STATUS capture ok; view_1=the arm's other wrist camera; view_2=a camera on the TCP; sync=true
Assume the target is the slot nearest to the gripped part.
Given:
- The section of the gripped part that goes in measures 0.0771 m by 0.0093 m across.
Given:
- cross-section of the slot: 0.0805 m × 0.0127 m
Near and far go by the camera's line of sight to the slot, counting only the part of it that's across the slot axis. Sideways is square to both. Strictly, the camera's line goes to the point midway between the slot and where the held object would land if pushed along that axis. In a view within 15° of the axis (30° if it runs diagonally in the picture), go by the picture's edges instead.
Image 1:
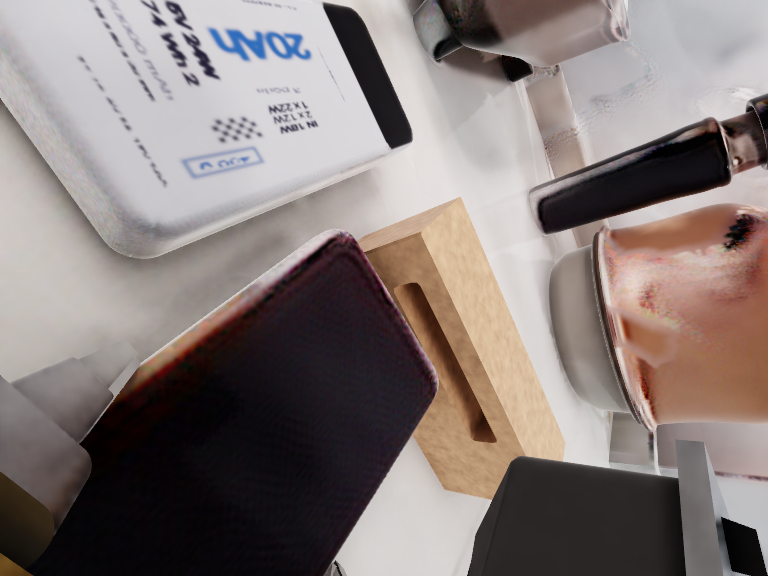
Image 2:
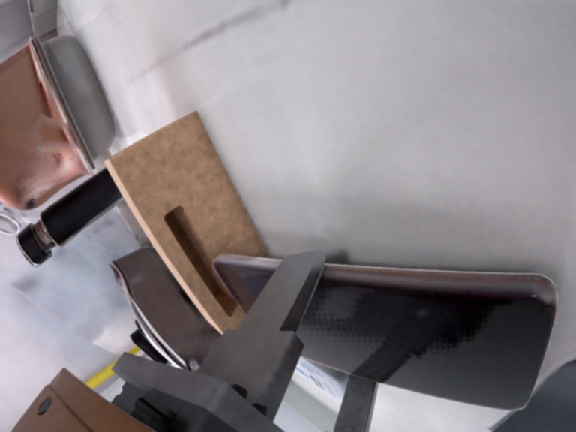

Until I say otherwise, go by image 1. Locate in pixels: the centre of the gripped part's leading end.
(392, 308)
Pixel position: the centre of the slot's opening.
(447, 369)
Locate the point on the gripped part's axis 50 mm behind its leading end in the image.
(298, 413)
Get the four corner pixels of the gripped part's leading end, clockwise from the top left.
(337, 234), (351, 228), (441, 374), (425, 372)
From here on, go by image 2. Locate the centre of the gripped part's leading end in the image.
(243, 302)
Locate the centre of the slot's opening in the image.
(206, 266)
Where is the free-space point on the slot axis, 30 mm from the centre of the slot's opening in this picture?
(229, 282)
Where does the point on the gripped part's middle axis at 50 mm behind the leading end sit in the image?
(299, 319)
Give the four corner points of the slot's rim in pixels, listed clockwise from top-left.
(162, 216), (180, 203), (243, 306), (229, 318)
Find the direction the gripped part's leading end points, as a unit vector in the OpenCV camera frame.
[-0.69, 0.04, 0.72]
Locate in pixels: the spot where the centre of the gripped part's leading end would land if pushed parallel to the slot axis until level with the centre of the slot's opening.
(239, 299)
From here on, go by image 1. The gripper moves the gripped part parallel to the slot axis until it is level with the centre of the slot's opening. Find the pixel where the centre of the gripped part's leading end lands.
(398, 301)
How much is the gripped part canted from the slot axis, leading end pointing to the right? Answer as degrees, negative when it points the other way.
+1
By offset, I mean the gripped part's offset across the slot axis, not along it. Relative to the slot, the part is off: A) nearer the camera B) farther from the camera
A
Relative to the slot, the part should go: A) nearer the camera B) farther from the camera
B
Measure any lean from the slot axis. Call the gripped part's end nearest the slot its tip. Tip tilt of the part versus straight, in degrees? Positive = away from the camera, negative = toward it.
-10°
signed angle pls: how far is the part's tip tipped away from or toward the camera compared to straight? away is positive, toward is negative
-10°
